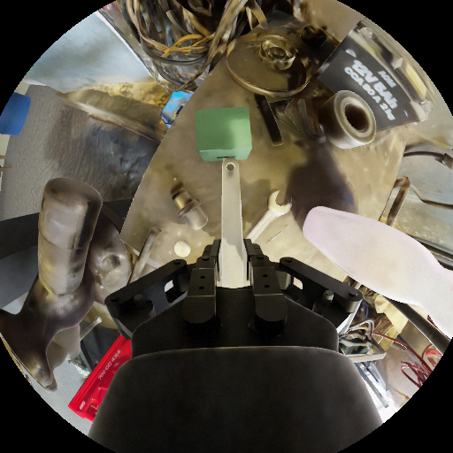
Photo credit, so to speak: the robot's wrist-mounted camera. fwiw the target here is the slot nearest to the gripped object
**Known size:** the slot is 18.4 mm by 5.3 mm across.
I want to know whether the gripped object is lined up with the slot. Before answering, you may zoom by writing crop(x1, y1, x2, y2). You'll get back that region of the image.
crop(190, 120, 290, 220)
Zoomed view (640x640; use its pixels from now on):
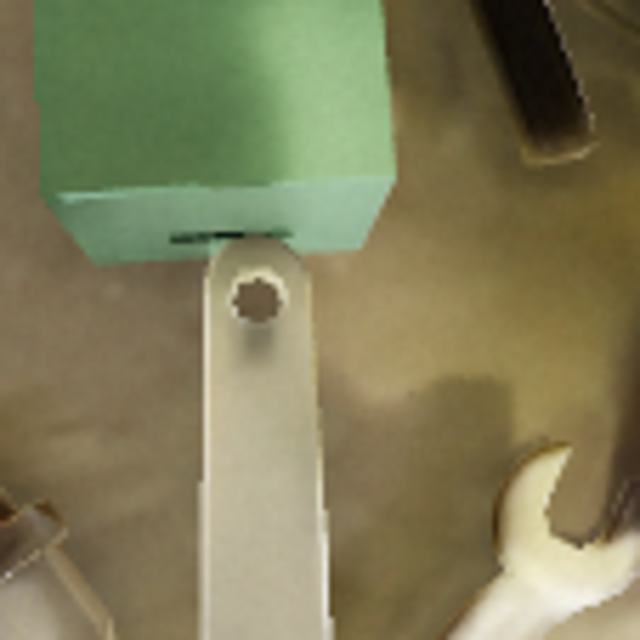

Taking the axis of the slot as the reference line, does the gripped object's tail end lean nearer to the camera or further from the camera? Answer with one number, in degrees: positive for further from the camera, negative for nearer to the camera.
-8

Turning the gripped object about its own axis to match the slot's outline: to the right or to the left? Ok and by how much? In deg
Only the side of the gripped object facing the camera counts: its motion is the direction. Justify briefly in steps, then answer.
Across its leading end, its midline runs from (226, 236) to (284, 235)
Matched to the slot, that would run from (226, 236) to (285, 235)
So it's rolled about 1° to the right
Answer: left, 1°
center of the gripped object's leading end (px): (255, 235)
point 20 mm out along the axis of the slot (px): (238, 367)
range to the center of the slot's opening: 16.8 cm
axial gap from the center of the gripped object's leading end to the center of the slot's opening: 1.1 mm
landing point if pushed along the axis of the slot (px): (255, 228)
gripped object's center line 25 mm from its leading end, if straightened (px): (265, 406)
